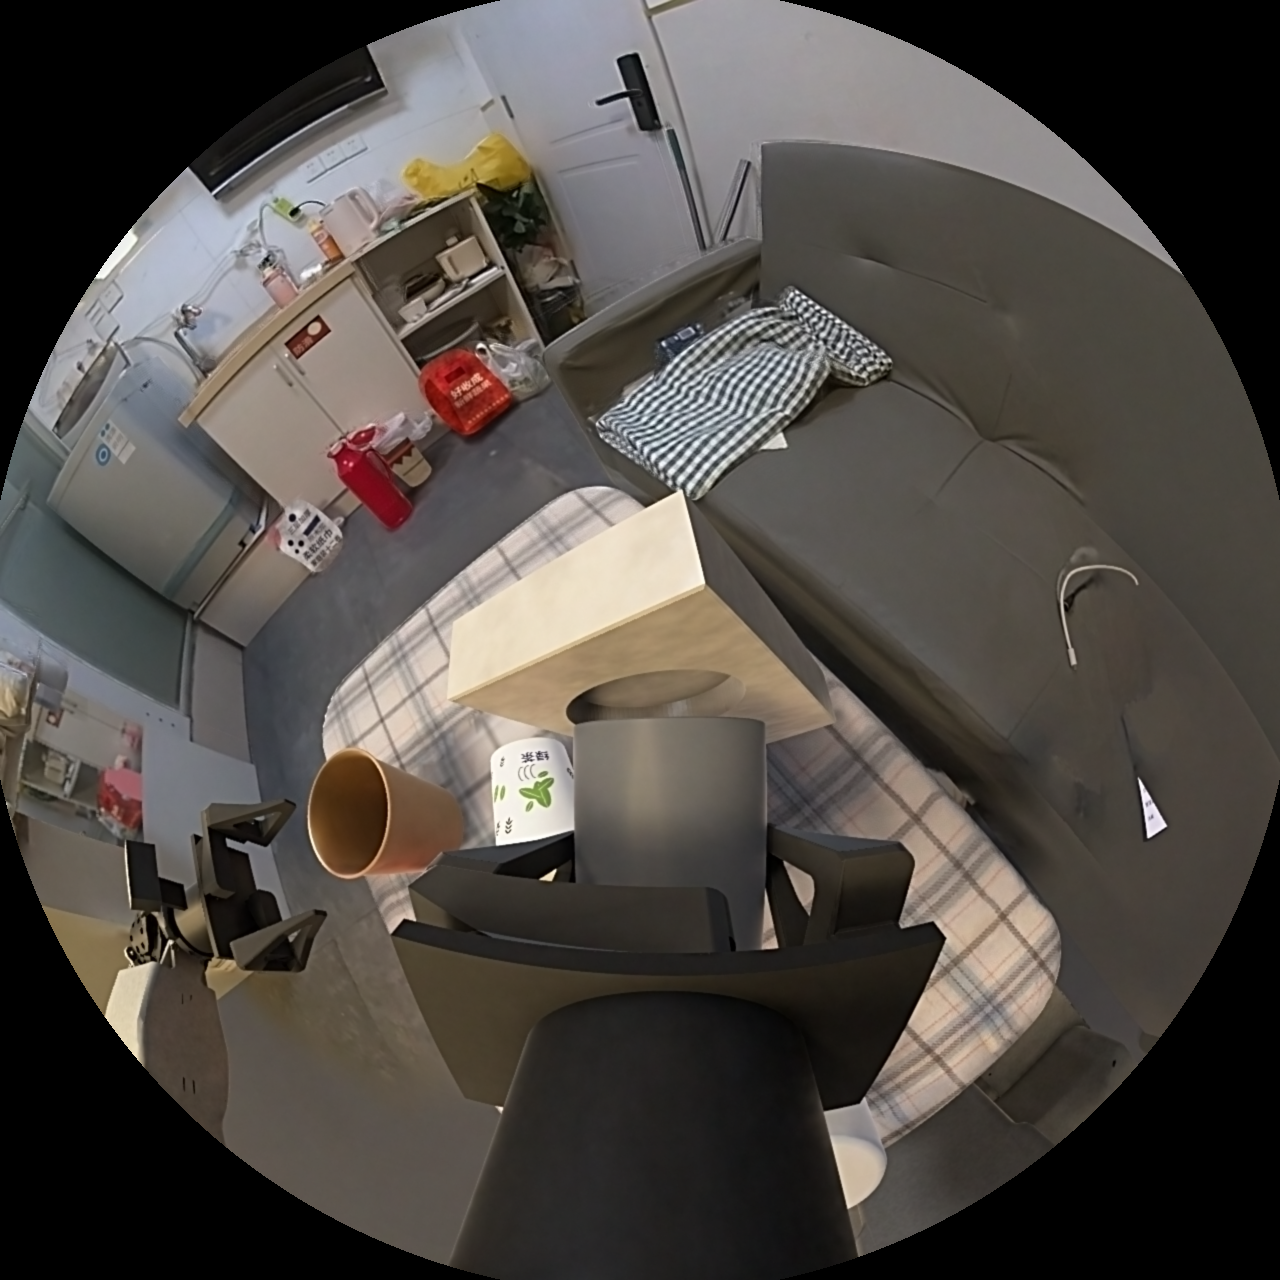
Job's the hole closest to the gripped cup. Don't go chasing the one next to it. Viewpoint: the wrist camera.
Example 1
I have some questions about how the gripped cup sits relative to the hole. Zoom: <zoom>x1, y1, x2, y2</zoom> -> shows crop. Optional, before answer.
<zoom>380, 620, 820, 1060</zoom>
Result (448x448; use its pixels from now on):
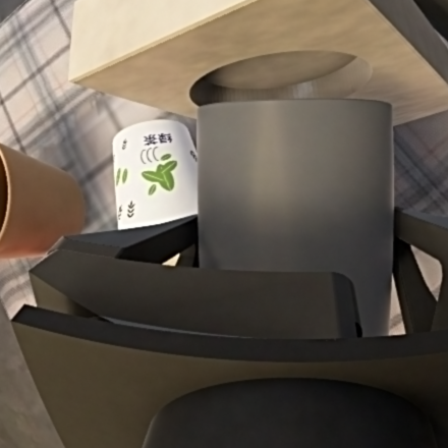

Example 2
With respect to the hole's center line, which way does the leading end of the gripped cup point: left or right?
right

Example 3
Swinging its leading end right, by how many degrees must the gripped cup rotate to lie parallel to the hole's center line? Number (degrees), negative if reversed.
-7

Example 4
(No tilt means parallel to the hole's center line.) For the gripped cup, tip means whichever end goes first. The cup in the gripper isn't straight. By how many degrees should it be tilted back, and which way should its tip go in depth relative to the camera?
11°, tip away from the camera

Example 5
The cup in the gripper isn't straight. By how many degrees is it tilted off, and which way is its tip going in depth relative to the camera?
11°, tip toward the camera

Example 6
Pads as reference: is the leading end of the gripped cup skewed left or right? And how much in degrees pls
left, 1°

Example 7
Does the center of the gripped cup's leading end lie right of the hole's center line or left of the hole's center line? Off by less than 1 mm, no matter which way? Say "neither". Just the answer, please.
right

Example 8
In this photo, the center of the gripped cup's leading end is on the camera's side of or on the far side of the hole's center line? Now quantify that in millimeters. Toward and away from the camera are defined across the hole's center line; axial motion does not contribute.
camera's side, 7.9 mm

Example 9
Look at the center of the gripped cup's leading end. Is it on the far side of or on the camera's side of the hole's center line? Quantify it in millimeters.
camera's side, 7.9 mm

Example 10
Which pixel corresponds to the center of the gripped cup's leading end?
[294, 109]

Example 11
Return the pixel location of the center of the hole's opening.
[281, 89]

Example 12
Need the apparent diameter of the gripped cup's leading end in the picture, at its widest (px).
195 px

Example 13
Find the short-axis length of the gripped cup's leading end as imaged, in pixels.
19 px

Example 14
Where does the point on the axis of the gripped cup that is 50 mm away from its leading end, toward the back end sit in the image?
[295, 242]

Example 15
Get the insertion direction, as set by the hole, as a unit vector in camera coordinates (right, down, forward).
[-0.11, -0.88, 0.47]

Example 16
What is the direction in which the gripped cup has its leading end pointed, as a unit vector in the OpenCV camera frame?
[-0.01, -0.96, 0.29]

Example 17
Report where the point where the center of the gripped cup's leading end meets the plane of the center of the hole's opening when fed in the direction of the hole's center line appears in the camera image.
[290, 81]

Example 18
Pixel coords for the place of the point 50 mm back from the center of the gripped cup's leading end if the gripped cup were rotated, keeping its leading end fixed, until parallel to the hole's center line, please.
[313, 243]
